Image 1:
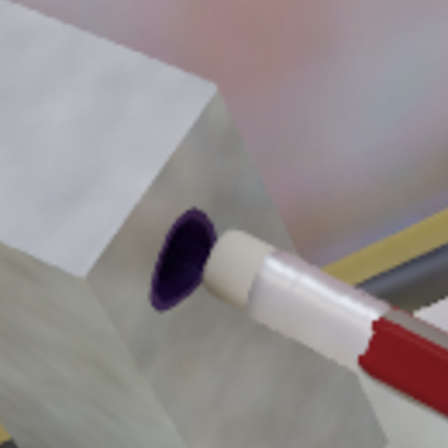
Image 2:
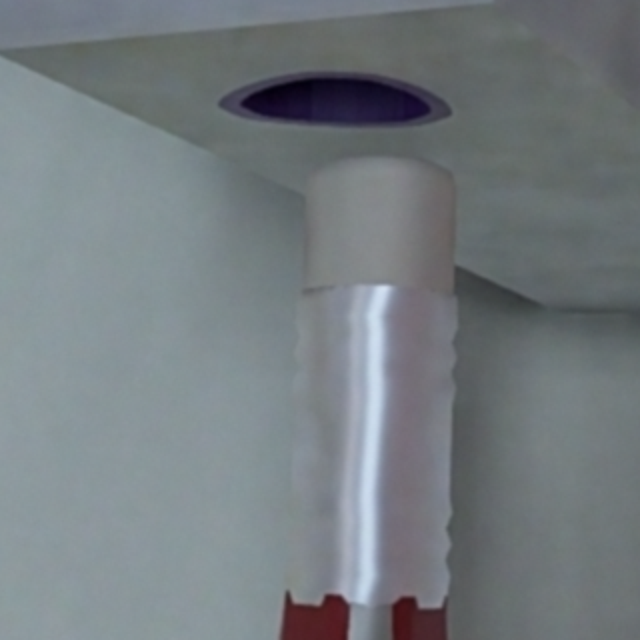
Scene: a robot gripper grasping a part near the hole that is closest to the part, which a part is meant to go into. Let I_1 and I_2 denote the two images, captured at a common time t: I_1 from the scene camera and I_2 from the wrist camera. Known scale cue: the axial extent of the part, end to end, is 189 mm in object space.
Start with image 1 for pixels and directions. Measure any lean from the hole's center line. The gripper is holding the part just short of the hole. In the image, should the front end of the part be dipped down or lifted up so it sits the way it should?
down

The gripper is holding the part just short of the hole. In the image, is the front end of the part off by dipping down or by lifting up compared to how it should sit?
up

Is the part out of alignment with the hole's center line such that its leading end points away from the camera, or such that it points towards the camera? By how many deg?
2.4° towards

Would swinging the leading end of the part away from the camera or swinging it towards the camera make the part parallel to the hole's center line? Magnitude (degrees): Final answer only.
2.4° away

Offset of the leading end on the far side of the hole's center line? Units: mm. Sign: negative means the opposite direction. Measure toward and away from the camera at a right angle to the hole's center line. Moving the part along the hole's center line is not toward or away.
+1.5

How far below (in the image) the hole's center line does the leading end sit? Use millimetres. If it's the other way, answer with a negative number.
-1.6

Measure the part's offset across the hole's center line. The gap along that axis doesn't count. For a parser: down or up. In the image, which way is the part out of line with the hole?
up

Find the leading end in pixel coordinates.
(219, 257)

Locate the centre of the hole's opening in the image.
(184, 260)

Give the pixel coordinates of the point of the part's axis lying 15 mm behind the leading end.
(346, 322)

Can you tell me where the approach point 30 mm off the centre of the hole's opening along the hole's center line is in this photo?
(444, 374)

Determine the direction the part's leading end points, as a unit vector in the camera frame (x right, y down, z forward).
[-0.84, -0.37, 0.40]

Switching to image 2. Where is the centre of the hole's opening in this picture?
(336, 102)

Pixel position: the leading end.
(383, 162)

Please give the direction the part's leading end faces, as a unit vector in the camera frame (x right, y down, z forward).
[0.03, -0.98, 0.19]

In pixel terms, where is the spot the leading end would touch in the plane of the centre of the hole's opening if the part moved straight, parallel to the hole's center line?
(385, 103)

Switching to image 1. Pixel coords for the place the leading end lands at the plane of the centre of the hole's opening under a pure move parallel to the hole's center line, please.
(197, 248)

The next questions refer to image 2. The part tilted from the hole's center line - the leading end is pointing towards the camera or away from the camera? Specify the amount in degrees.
4.0° towards
